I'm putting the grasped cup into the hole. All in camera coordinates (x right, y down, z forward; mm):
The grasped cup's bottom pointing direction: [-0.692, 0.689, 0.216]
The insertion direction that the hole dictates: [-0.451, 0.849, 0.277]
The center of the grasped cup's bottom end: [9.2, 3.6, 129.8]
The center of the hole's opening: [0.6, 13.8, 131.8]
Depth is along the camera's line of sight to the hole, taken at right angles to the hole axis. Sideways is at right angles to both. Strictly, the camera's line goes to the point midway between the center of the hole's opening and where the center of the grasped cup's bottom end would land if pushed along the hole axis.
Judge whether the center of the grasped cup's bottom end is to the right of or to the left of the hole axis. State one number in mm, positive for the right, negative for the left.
+2.7
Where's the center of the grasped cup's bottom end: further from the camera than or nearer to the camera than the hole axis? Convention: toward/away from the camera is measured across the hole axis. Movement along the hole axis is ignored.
further
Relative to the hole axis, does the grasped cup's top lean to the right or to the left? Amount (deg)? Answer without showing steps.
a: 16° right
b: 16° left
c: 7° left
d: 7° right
a
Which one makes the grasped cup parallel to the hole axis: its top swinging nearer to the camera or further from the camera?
nearer
